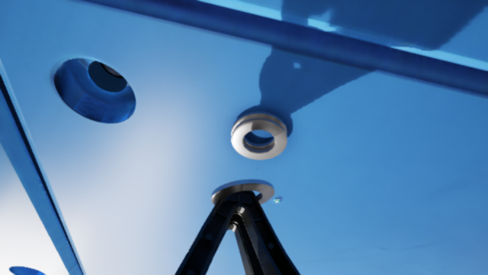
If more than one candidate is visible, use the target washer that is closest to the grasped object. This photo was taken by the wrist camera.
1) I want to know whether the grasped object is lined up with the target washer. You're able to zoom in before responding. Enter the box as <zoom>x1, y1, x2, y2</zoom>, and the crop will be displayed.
<zoom>170, 100, 330, 260</zoom>
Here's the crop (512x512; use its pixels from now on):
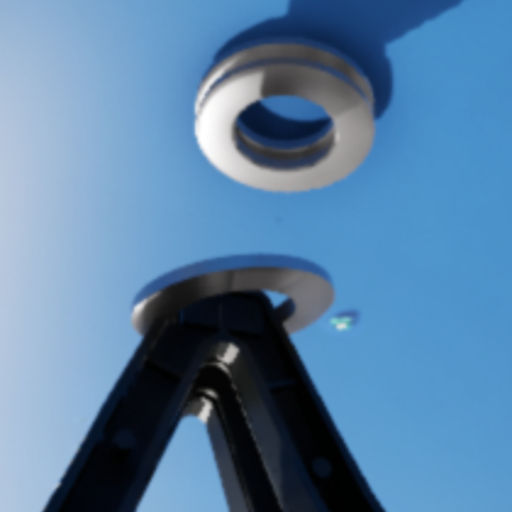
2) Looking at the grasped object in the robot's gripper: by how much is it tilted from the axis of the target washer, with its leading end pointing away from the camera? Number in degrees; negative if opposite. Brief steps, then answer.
If it were straight, the grasped object would be seen about 55° from end-on
It's seen about 68° from end-on
Its rear end leans 68 - 55 = 13° further from the camera, so its leading end points nearer to the camera
So: -13
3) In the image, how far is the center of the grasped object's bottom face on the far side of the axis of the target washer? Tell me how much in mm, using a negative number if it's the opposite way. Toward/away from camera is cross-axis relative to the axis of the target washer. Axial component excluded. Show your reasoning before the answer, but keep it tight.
Leading end at (232, 297), target washer at (284, 135)
Gap along the axis ≈ 30.7 mm
Pushed straight on, it lands at (244, 147)
Its miss has a component of 14.6 px further from the camera
Scale that way ≈ 4.17 px/mm
Offset = 14.6 / 4.17 = 3.5 mm
So: 3.5
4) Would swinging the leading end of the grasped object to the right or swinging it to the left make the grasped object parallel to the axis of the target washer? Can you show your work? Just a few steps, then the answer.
Leading end at (232, 297)
10 mm back along its center line: (241, 363)
If it were straight, that would be at (227, 356)
The difference has a component of 13.9 px to the right
At about 7.1 px/mm, that's 13.9 / 7.1 = 2.0 mm
Its rear end leans asin(2.0 / 10) = 12° that way, so its leading end points to the left
So: Right
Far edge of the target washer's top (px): (279, 195)
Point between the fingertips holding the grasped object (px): (219, 324)
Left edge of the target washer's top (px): (194, 129)
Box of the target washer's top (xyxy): [195, 67, 374, 194]
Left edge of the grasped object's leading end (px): (130, 309)
